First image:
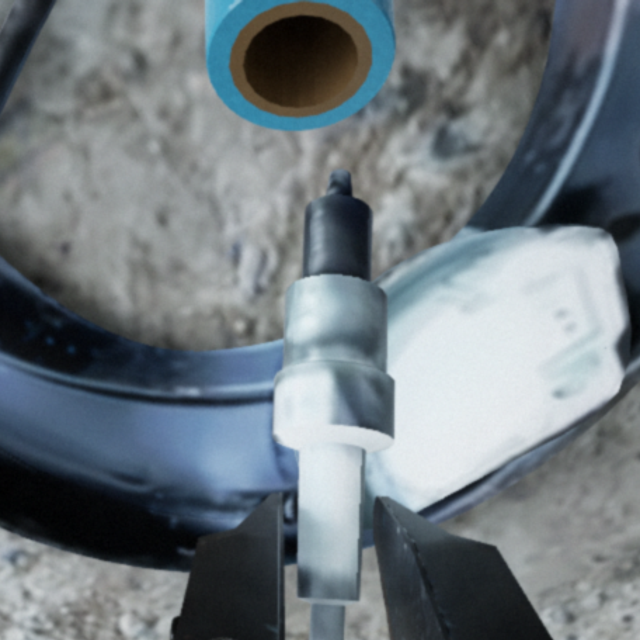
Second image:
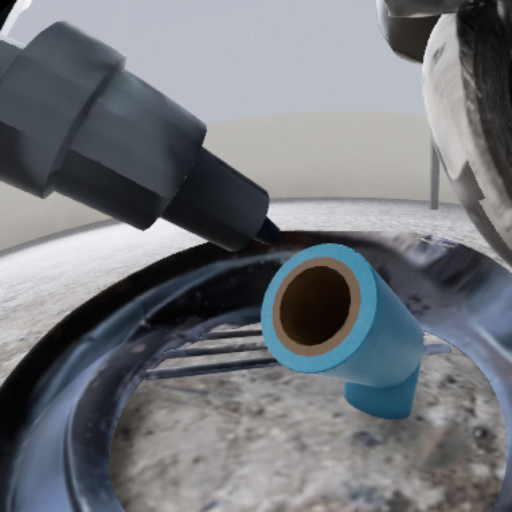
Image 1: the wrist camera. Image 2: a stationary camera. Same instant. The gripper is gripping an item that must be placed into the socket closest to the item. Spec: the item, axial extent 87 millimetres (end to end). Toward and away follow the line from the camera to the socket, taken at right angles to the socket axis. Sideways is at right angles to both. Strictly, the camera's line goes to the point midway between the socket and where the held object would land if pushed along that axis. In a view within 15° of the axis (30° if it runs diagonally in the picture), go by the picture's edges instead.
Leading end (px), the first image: (340, 175)
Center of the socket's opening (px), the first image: (300, 65)
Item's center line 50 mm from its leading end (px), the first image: (333, 442)
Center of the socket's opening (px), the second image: (312, 304)
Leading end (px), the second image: (273, 235)
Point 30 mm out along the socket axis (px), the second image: (234, 260)
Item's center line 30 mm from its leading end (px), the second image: (134, 152)
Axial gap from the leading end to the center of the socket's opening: 28.5 mm
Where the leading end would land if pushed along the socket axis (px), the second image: (339, 286)
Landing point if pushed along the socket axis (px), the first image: (333, 36)

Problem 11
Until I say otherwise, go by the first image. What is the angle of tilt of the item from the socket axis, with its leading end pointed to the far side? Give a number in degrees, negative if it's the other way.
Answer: -1

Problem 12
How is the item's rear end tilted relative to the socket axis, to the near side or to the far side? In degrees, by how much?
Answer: Far side, 1°

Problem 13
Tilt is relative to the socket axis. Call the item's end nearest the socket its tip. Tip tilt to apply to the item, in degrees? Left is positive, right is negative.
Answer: +4°

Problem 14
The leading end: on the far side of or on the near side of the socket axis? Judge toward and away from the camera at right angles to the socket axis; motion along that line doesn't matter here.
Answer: Near side

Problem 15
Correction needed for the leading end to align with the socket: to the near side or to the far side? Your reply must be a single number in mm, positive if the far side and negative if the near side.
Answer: 5.9

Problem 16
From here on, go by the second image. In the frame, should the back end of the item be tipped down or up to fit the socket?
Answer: up

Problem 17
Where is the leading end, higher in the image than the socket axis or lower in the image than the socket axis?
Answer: Higher

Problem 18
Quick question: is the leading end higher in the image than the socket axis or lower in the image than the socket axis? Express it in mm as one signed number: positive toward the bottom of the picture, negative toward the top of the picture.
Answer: -8.0
